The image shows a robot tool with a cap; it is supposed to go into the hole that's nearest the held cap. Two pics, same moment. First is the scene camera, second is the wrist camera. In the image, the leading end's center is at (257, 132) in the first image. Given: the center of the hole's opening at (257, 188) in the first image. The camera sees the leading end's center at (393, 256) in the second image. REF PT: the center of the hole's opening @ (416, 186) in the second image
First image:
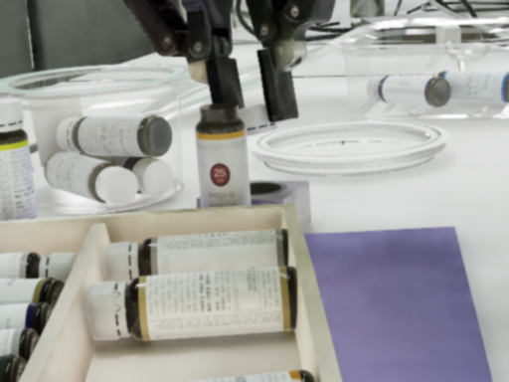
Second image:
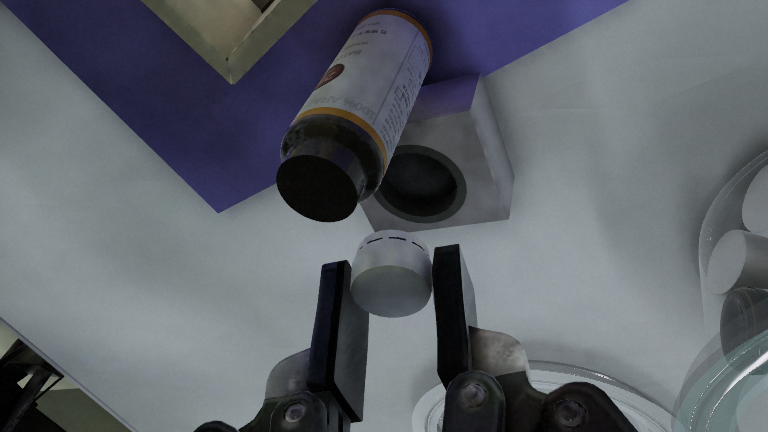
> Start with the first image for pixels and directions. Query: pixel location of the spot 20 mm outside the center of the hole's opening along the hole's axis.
(254, 150)
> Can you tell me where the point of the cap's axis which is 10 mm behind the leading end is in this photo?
(253, 113)
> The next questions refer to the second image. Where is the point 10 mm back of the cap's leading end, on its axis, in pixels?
(391, 283)
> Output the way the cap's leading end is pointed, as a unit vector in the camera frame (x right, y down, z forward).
[0.06, -0.66, 0.74]
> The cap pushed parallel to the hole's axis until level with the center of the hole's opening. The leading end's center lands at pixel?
(414, 192)
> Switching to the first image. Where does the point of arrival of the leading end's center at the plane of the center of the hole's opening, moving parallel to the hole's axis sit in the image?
(261, 187)
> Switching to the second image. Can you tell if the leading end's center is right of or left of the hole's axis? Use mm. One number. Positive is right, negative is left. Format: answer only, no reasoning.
-0.1
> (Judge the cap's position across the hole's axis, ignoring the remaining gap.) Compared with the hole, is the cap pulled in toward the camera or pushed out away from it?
Pushed out
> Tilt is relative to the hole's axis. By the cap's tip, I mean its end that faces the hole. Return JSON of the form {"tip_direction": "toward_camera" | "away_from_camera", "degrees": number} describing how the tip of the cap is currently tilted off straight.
{"tip_direction": "away_from_camera", "degrees": 3.1}
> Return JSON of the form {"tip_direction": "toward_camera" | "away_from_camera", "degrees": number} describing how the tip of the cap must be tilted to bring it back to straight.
{"tip_direction": "toward_camera", "degrees": 3.1}
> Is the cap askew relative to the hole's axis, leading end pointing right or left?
Left
